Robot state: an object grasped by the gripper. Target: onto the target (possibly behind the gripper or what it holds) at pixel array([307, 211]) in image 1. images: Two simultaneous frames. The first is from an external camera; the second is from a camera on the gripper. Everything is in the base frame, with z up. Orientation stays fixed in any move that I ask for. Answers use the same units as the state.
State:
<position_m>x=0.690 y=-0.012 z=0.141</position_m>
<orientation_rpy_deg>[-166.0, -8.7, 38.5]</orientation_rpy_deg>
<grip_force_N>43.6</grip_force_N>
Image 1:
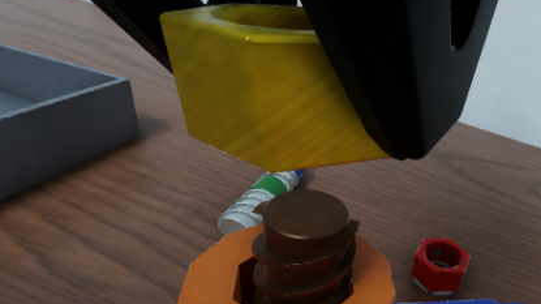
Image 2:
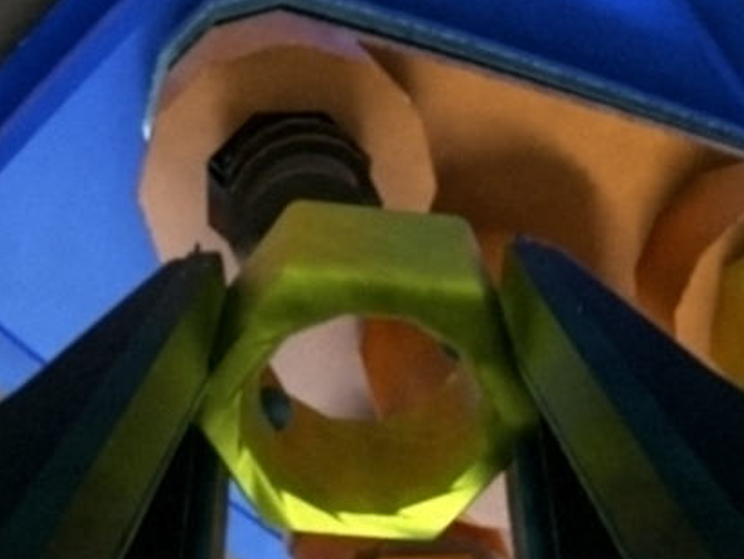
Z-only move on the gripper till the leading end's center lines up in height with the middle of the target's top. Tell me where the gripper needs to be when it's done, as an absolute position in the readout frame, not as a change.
x=0.690 y=-0.012 z=0.121
